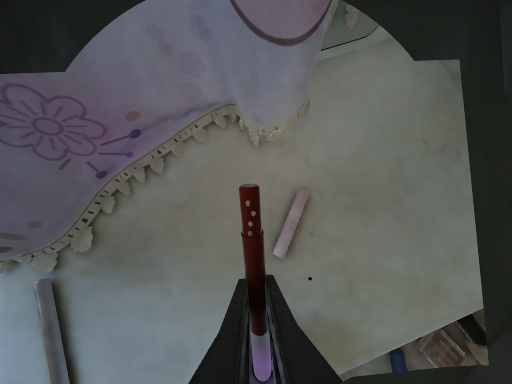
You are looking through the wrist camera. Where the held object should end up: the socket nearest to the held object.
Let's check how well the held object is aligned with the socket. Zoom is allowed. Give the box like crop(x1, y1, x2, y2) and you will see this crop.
crop(200, 284, 300, 384)
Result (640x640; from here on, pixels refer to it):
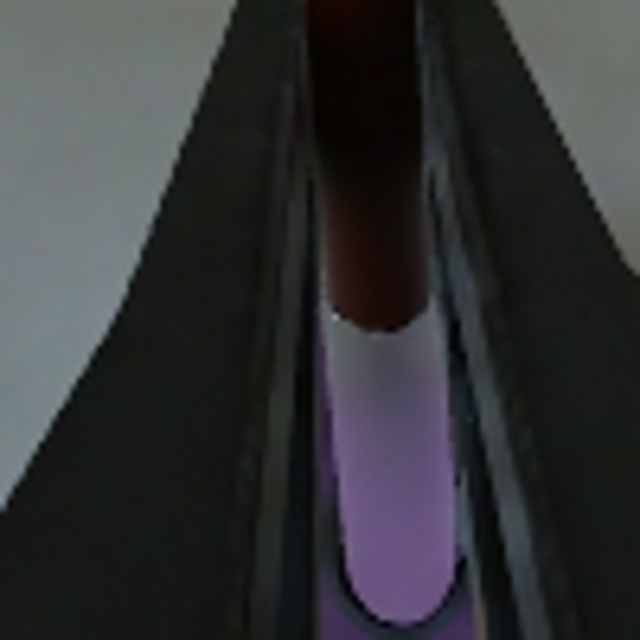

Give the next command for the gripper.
Tilt the held object's back end 4 degrees to the near side, pivoting on its leading end. Shift the held object 3.1 mm to the far side. Then guide it straight in.

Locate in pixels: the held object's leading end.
[401, 553]

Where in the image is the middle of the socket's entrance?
[398, 532]

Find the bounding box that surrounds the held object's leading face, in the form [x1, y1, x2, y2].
[346, 485, 455, 627]

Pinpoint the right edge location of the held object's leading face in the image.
[455, 544]

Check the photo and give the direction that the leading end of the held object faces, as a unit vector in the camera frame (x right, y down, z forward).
[0.06, 0.96, 0.28]

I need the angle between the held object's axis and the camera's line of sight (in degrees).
27 degrees

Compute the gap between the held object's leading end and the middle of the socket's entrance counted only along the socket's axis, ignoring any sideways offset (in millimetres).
3.4 mm

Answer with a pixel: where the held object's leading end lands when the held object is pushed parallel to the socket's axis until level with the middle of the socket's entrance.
[403, 570]
